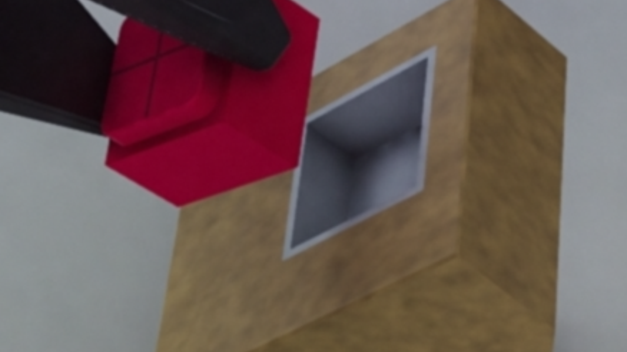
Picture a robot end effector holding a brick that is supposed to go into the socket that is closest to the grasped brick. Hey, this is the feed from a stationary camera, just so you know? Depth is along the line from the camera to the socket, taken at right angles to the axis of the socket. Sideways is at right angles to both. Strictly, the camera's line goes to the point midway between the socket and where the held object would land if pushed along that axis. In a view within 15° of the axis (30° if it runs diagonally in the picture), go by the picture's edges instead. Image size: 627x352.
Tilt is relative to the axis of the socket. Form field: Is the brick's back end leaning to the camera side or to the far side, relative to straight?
The back end leans 6° to the camera side.

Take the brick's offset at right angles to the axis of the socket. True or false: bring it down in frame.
False

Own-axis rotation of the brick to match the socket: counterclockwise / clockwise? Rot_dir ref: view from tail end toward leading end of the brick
Counterclockwise

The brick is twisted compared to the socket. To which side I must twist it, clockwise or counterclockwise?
Counterclockwise

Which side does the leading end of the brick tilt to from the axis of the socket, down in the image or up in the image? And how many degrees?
Up, 4 deg

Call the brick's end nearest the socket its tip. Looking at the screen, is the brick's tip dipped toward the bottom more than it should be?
No

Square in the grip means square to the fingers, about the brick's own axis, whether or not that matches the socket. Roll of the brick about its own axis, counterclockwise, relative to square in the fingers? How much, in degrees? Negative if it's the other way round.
-10

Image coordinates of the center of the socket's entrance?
(359, 153)

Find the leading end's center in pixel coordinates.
(248, 114)

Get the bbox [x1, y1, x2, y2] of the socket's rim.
[290, 56, 428, 249]

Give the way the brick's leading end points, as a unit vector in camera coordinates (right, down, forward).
[0.69, 0.40, 0.60]

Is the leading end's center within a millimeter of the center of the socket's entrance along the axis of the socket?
No

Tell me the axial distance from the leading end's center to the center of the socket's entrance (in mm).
26.2 mm

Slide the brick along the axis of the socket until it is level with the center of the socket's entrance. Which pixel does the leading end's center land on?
(343, 185)

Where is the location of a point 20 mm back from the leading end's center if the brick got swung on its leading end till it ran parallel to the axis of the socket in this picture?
(172, 56)

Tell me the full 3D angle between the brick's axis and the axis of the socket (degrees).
7 deg
